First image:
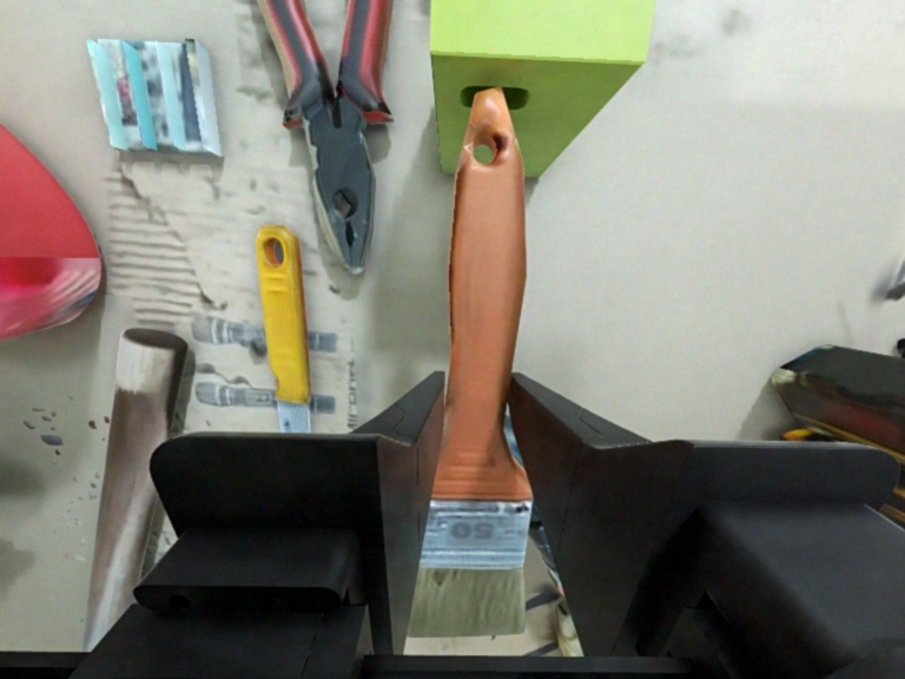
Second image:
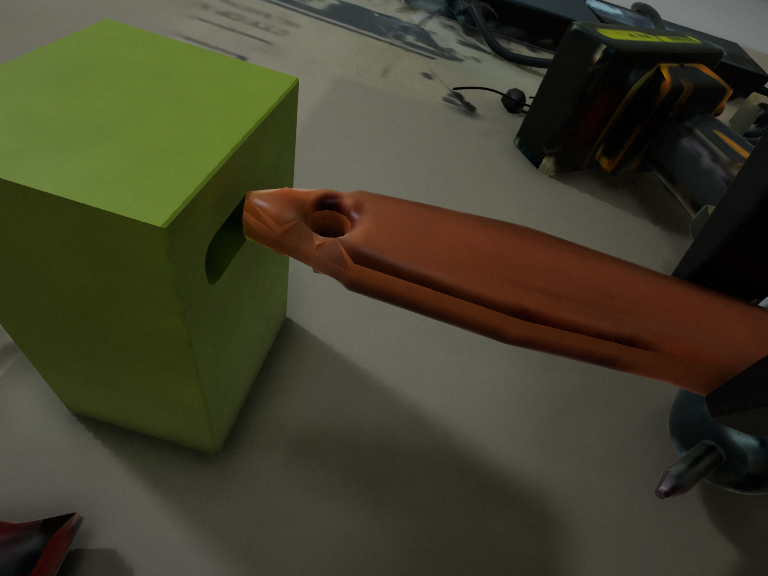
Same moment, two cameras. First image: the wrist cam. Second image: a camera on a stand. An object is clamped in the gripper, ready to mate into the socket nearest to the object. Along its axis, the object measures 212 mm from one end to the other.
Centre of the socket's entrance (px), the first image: (494, 98)
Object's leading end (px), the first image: (493, 89)
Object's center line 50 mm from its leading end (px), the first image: (483, 261)
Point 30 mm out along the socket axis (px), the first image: (488, 195)
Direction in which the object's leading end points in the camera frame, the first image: [0.04, -0.98, -0.21]
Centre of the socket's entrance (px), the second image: (232, 236)
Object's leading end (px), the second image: (242, 204)
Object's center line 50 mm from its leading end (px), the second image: (492, 279)
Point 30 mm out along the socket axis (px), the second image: (367, 277)
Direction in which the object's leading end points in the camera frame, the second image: [-0.96, -0.29, 0.00]
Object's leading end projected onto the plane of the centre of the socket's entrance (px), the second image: (225, 199)
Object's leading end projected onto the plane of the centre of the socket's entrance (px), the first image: (494, 76)

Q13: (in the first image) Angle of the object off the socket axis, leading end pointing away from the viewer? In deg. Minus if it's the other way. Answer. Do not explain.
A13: 0.6

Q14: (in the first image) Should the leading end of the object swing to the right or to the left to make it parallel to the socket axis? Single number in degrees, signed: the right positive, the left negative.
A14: 0.1

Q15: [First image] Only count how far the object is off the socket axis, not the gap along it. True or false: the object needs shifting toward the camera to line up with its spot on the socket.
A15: False

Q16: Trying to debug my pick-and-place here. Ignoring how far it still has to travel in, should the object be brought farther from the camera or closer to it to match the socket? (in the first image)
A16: Farther

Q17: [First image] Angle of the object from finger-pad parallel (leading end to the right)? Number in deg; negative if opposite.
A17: 0.7

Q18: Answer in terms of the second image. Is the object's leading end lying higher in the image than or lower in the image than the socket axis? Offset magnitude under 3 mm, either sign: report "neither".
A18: Higher

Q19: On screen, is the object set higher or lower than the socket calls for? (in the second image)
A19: higher
